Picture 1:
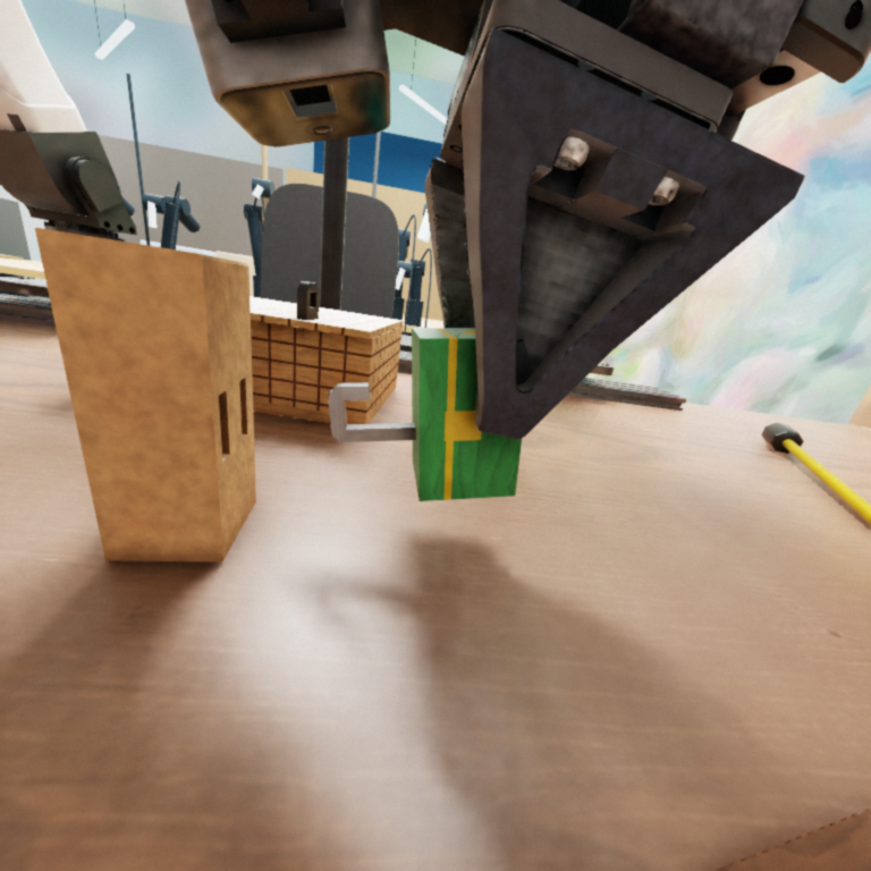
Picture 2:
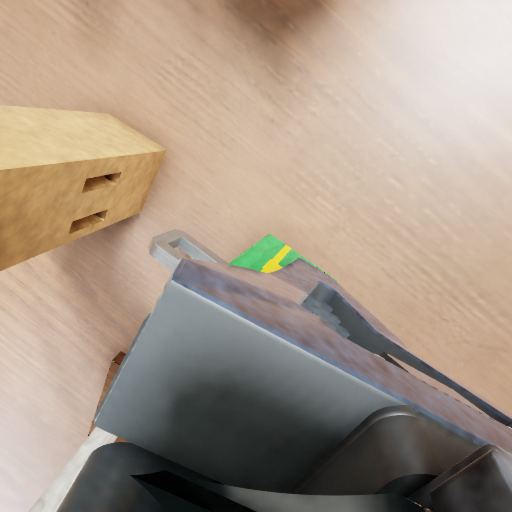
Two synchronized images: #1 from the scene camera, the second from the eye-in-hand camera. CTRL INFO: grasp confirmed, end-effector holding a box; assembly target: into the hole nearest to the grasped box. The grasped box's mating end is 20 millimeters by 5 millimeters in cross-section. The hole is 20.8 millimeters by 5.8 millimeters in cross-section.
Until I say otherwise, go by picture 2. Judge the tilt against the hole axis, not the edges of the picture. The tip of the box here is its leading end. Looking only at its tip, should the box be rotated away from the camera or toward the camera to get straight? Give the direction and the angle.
Toward the camera, 6°
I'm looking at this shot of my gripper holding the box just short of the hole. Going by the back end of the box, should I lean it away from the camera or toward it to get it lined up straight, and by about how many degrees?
Away from the camera, 6°
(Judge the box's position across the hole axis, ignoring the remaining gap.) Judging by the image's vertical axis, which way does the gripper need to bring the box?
Up
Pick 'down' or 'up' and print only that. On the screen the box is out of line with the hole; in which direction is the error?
down
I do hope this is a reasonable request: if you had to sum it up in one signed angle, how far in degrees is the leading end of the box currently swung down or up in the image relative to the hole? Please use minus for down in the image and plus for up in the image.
+4°
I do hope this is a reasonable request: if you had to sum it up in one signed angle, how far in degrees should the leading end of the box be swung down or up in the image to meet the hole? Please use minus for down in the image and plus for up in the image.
-4°
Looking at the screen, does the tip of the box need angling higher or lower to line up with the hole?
Lower
